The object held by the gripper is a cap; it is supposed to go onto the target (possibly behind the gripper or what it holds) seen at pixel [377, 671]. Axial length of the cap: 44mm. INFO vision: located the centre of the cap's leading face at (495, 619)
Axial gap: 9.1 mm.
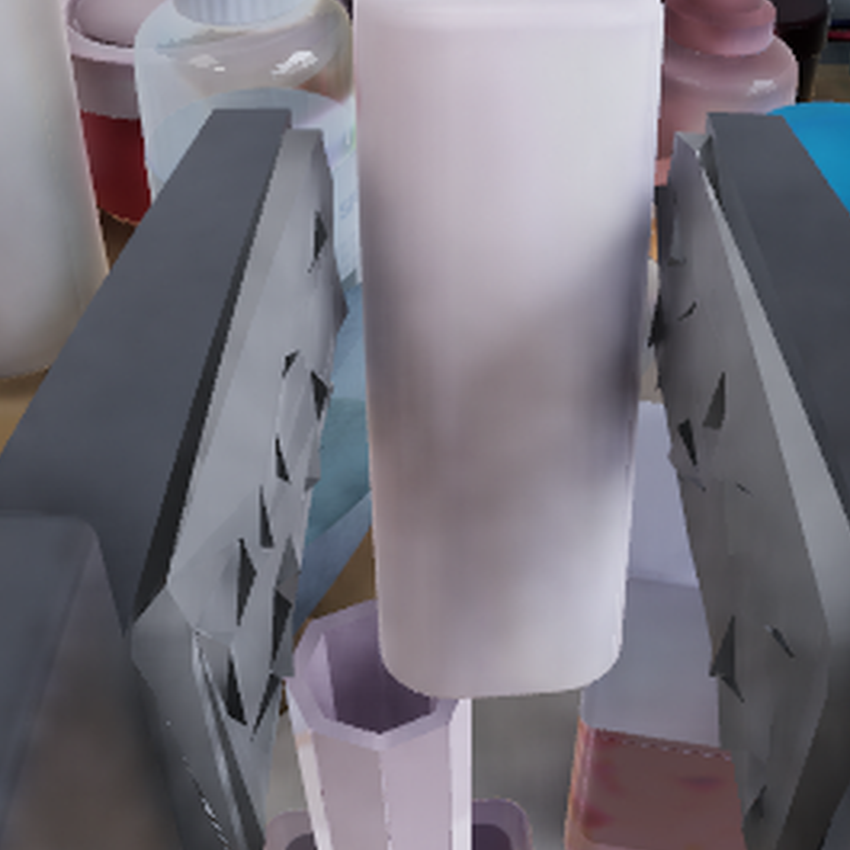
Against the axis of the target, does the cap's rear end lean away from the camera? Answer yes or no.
yes

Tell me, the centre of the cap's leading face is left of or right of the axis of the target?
right
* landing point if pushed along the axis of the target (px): (493, 693)

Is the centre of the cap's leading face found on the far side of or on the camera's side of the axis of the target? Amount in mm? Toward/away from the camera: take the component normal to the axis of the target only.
2 mm to the camera's side

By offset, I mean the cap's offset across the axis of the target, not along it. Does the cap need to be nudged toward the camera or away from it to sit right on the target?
Away from it
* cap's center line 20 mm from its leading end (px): (497, 364)
